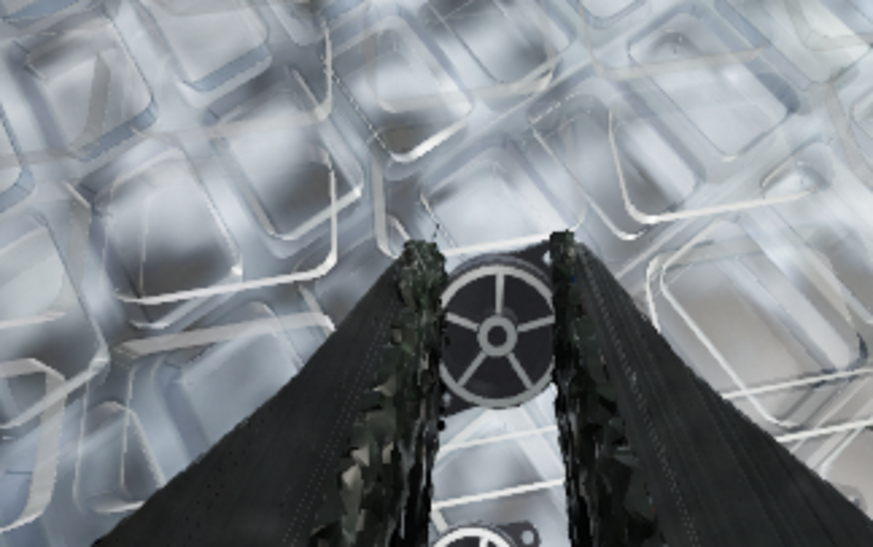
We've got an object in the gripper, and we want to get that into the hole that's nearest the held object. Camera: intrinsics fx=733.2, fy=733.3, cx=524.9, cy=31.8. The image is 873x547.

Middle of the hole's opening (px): (500,354)
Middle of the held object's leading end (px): (498,323)
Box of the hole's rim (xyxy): [376, 260, 634, 463]
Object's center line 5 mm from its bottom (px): (497,332)
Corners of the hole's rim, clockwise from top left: (376,297), (600,260), (634,416), (386,463)
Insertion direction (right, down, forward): [-0.01, 0.51, 0.86]
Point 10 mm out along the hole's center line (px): (499,347)
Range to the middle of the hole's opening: 14.2 cm
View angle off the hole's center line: 6.9 degrees
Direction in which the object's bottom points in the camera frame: [-0.02, 0.14, 0.99]
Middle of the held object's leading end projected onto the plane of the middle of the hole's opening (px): (502,354)
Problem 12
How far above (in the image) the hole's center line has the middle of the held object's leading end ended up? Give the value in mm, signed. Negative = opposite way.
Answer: 0.0
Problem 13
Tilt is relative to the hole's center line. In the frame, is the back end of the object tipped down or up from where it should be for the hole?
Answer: down
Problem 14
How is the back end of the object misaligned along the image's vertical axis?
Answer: Tilted down
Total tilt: 22.7 degrees
